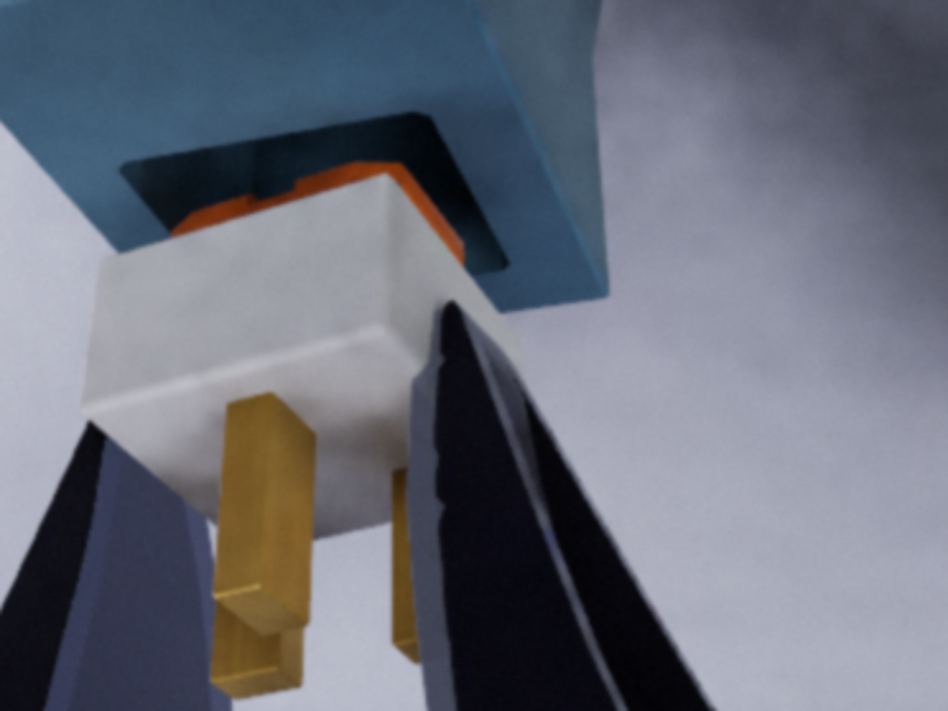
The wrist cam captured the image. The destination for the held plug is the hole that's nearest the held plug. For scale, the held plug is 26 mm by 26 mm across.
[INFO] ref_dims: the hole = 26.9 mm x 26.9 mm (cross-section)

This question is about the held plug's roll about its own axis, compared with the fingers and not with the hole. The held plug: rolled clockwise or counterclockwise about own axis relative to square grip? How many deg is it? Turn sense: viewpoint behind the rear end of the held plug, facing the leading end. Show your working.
Across its leading end, its midline runs from (205,268) to (435,200)
Square in the fingers, that would run from (206,268) to (435,199)
So it's rolled about 0°
Answer: 0°

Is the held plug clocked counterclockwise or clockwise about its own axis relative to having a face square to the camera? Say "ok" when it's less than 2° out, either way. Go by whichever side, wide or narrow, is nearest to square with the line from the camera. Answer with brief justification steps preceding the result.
Across its leading end, its midline runs from (205,268) to (435,200)
Square to the camera, that would run from (187,230) to (447,239)
So it's rolled about 29° counterclockwise
Answer: counterclockwise

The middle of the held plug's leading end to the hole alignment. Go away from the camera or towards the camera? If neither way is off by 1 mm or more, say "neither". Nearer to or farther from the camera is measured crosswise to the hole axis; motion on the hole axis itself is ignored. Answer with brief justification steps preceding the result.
Leading end at (318,234), hole at (322,219)
Gap along the axis ≈ 3.5 mm
Pushed straight in, it lands at (319,198)
Its miss has a component of 20.8 px towards the camera
Scale that way ≈ 6.06 px/mm
Offset = 20.8 / 6.06 = 3.4 mm
Answer: away

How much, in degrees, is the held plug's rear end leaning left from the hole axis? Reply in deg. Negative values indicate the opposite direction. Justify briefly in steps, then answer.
Leading end at (318,234)
30 mm back along its center line: (306,569)
If it were straight, that would be at (307,587)
The difference has a component of 1.7 px left
At about 13.71 px/mm, that's 1.7 / 13.71 = 0.1 mm
Its rear end leans asin(0.1 / 30) = 0° that way
Answer: 0

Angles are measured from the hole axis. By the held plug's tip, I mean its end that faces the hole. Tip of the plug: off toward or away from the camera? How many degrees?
Away, 6°

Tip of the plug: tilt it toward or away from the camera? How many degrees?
Toward, 6°

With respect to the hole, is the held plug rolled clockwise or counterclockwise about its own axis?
counterclockwise

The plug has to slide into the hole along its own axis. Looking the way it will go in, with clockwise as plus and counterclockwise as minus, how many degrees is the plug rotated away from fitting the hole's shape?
-8°

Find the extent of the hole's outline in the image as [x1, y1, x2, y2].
[112, 108, 513, 311]

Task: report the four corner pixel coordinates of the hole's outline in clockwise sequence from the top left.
(112,164), (426,108), (513,269), (235,311)

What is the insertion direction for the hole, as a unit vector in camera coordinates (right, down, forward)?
[0.01, -0.83, 0.56]

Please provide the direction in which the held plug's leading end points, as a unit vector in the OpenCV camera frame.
[0.01, -0.76, 0.65]
